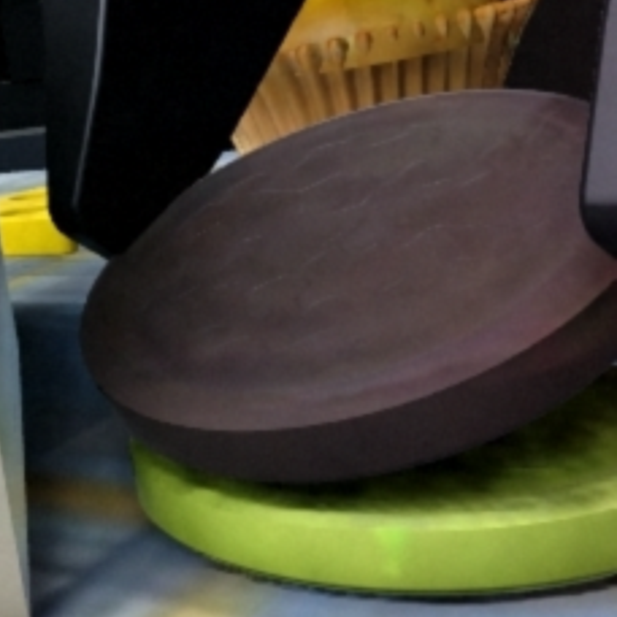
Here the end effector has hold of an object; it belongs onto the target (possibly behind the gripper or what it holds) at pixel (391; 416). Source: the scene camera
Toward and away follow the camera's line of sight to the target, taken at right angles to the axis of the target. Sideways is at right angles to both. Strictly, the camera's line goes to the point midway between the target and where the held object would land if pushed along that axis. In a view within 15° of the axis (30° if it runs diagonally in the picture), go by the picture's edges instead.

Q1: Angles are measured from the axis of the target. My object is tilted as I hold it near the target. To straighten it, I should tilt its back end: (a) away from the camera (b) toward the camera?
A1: a
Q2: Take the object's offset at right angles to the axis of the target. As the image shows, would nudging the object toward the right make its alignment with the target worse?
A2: No
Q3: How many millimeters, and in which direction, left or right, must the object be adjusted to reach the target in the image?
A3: 1.2 mm, right
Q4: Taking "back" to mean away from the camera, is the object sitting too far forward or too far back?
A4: too far forward
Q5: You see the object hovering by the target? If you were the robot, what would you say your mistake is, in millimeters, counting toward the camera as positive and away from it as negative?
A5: +2.7 mm
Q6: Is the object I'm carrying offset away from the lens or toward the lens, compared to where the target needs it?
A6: It's offset toward the lens.
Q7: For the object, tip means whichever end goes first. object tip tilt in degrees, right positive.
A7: 14
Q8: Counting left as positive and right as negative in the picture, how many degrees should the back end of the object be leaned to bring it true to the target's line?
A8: -14°
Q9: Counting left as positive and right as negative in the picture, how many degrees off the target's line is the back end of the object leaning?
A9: 14°
